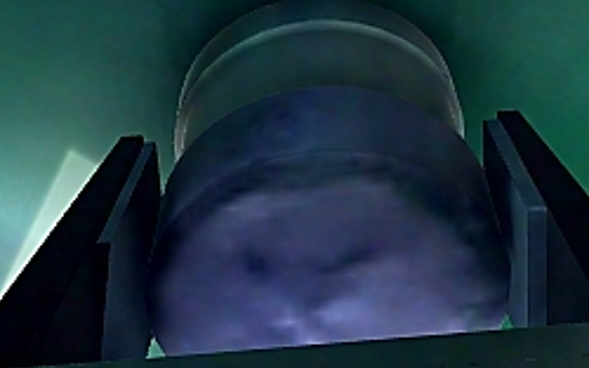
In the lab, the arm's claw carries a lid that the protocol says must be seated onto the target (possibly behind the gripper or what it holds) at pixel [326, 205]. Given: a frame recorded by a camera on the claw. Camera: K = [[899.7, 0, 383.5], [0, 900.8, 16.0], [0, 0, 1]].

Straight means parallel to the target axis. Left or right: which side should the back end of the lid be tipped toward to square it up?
Right
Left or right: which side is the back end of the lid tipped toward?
Left
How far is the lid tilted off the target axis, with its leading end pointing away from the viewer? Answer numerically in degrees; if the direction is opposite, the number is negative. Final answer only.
1
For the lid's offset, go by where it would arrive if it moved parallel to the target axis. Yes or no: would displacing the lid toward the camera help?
No
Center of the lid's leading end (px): (328, 224)
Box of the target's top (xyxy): [175, 83, 470, 309]
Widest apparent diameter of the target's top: 295 px
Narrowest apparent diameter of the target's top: 224 px
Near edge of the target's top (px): (316, 82)
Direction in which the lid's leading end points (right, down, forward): [-0.08, -0.49, 0.87]
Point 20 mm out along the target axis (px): (332, 281)
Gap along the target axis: 8.4 mm
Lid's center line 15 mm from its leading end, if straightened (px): (333, 285)
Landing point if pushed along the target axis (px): (325, 195)
